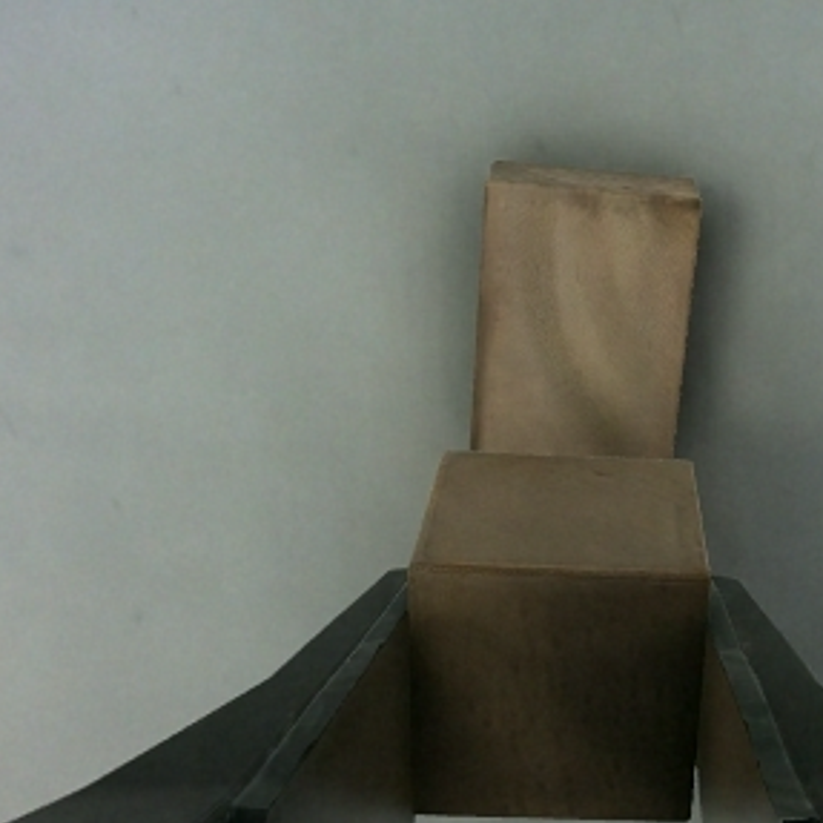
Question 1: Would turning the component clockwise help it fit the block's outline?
Yes.
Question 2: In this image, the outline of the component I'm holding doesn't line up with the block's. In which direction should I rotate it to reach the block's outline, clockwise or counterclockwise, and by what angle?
Clockwise, 2°.
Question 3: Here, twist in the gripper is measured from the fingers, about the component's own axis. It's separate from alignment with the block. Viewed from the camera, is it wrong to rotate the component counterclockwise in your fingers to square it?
No
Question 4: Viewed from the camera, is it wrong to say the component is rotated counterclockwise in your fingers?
Yes
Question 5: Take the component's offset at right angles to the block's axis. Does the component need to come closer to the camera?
No.
